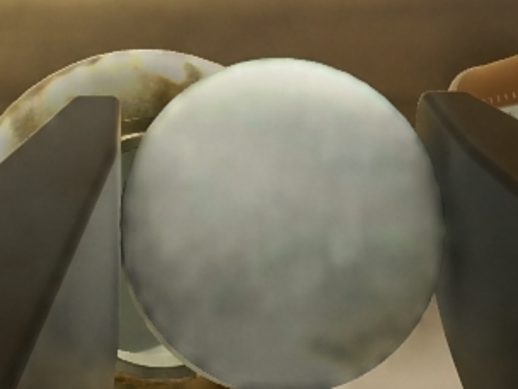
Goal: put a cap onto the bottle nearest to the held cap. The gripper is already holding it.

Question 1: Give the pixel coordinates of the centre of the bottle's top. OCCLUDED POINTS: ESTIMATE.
(162, 253)

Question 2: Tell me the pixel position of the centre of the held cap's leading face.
(271, 228)

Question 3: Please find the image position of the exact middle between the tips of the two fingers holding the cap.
(245, 149)

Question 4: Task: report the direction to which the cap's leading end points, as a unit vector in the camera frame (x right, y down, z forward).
[0.00, 0.32, 0.95]

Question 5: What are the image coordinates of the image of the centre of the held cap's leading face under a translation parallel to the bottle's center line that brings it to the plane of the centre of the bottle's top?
(264, 227)

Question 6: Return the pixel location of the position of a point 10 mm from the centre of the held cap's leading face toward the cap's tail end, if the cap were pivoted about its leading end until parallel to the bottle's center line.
(291, 231)

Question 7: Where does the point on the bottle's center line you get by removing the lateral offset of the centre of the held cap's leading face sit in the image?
(166, 255)

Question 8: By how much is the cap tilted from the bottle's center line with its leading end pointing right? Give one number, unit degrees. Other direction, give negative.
+4.4

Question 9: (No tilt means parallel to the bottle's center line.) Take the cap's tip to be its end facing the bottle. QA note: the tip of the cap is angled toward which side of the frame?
Right

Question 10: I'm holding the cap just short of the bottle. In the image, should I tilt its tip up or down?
Up

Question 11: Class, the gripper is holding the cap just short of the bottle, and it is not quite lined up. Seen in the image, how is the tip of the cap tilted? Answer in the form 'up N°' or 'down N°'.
down 5.1°

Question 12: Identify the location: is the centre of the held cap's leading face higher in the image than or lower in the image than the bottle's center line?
higher

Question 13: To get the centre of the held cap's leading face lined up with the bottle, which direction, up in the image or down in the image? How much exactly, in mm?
down, 2.3 mm

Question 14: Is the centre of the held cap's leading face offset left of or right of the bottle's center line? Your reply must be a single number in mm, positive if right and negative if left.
+9.4

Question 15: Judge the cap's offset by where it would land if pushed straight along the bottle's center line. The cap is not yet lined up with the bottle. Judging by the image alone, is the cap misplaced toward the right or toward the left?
Toward the right
